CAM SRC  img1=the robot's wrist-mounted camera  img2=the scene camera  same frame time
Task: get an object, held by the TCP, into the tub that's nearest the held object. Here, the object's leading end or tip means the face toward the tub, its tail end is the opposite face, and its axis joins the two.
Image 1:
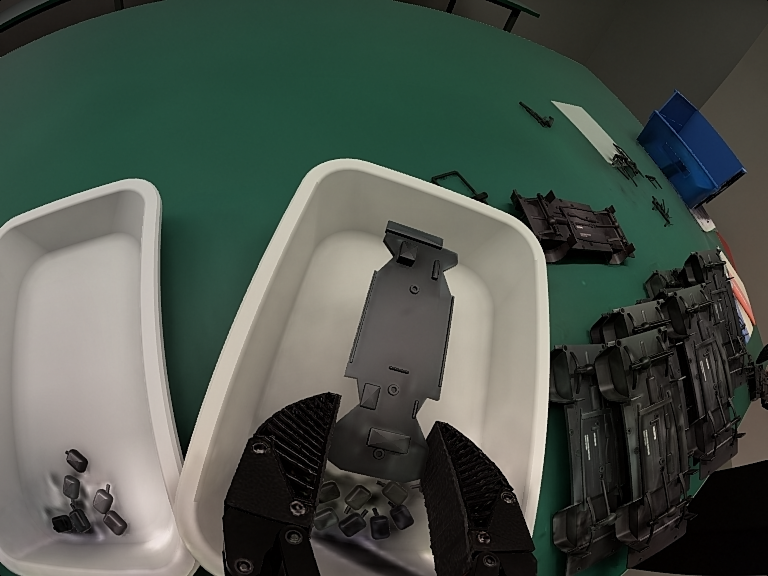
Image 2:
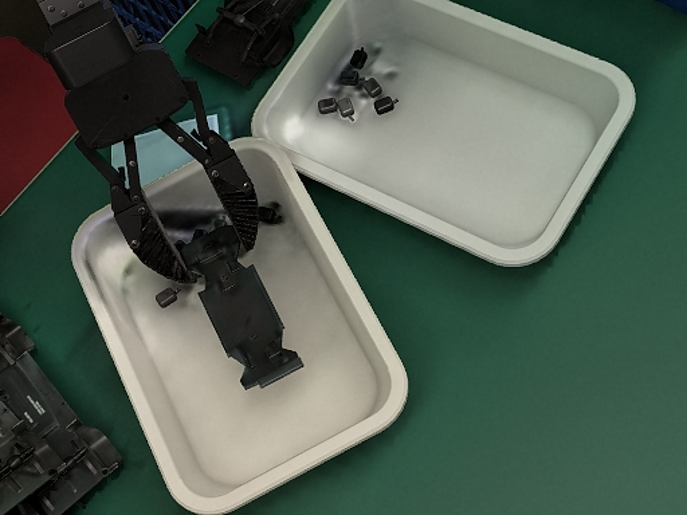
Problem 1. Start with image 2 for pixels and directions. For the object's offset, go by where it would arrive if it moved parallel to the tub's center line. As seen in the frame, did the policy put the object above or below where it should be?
Below

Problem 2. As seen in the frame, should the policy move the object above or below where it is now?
Above

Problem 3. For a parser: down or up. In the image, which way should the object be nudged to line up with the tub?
up

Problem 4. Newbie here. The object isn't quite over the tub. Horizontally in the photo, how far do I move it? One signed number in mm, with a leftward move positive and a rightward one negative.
+10.0 mm

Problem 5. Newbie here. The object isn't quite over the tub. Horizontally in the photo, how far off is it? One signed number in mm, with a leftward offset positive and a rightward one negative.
-10.0 mm

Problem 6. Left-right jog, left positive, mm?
10.0 mm
